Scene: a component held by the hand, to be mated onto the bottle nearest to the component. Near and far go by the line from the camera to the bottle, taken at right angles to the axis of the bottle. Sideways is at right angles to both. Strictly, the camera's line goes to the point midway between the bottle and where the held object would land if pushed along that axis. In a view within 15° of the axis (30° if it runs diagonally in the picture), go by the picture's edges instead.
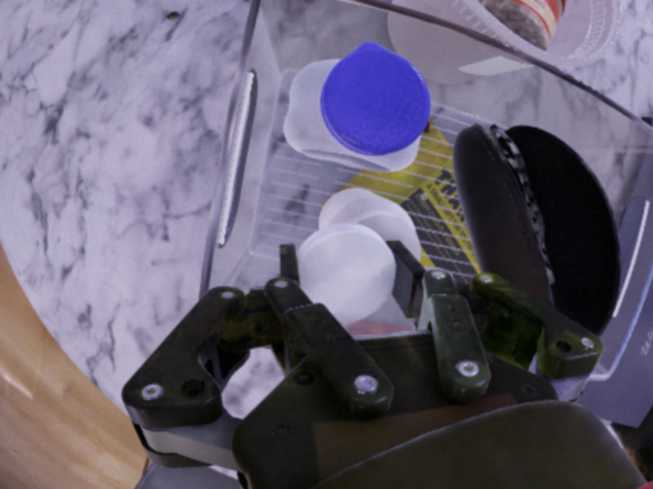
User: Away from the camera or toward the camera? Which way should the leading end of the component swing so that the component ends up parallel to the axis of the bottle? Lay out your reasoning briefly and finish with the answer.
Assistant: If it were straight, the component would be seen about 19° from end-on
It's seen about 29° from end-on
Its back end leans 29 - 19 = 10° away from the camera, so its leading end points toward the camera
So: Away
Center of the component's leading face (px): [342, 269]
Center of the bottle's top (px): [381, 256]
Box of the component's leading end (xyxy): [292, 222, 389, 311]
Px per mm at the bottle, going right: 2.1
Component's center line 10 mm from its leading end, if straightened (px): [344, 276]
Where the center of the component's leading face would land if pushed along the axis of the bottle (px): [341, 266]
